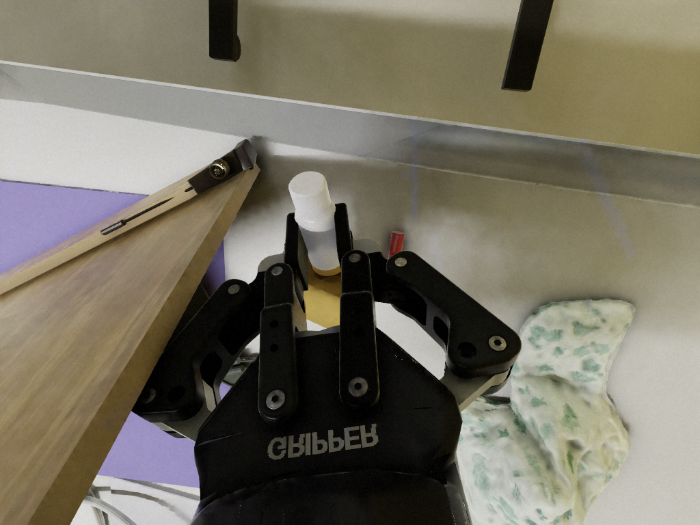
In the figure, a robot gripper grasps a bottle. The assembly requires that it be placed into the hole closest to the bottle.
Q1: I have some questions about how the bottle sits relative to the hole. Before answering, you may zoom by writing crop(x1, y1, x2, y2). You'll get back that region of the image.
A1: crop(220, 120, 400, 300)
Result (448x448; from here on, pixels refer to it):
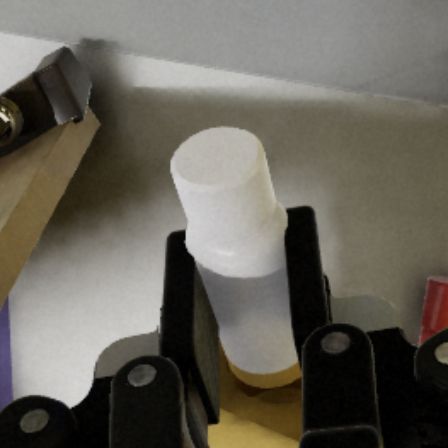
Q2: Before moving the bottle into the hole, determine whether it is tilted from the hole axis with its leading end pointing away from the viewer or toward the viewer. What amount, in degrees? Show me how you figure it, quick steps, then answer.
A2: If it were straight, the bottle would be seen about 39° from end-on
It's seen about 37° from end-on
Its rear end leans 39 - 37 = 2° toward the viewer, so its leading end points away from the viewer
Final answer: Away, 2°
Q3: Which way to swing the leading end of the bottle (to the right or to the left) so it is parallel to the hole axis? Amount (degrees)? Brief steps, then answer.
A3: Leading end at [273, 355]
50 mm back along its center line: [230, 206]
If it were straight, that would be at [264, 196]
The difference has a component of 33.9 px to the left
At about 5.14 px/mm, that's 33.9 / 5.14 = 6.6 mm
Its rear end leans asin(6.6 / 50) = 8° that way, so its leading end points to the right
Final answer: Left, 8°
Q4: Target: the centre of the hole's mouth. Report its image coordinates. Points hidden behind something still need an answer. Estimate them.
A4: [281, 358]
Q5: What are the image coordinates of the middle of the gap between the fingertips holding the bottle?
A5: [248, 252]
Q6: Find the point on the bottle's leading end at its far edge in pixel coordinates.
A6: [271, 321]
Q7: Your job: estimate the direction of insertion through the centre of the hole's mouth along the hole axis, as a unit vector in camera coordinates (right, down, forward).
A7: [-0.01, 0.62, 0.78]
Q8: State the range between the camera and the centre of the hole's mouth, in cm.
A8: 21.3 cm
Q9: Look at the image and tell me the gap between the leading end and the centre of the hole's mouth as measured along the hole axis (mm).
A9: 1.7 mm
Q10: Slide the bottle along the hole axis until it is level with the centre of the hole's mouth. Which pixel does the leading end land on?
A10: [273, 359]
